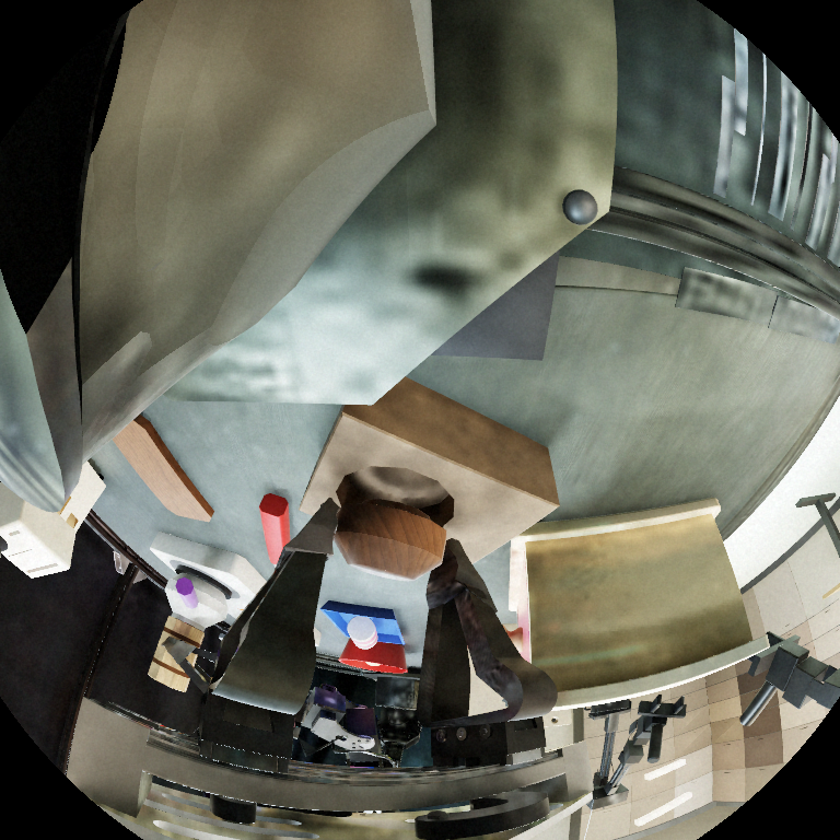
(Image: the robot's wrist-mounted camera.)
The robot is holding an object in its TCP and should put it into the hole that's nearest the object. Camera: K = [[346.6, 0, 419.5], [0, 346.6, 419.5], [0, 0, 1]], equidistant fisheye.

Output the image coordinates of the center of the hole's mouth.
x=394, y=505

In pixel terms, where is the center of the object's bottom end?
x=395, y=513

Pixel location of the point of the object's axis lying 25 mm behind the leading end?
x=380, y=572

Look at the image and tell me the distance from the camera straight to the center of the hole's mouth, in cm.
14.3 cm

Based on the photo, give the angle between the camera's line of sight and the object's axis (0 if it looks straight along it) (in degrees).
72.8°

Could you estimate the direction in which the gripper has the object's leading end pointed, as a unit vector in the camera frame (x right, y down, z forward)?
[0.20, -0.81, 0.55]

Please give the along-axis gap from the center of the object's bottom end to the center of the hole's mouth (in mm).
3.8 mm

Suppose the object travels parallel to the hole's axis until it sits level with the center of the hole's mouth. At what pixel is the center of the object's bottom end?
x=397, y=505

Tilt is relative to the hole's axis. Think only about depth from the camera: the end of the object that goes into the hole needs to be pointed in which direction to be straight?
Away from the camera

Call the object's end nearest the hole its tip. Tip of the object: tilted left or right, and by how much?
Right by 3.9°

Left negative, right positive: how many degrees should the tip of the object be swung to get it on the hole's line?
-3.9°
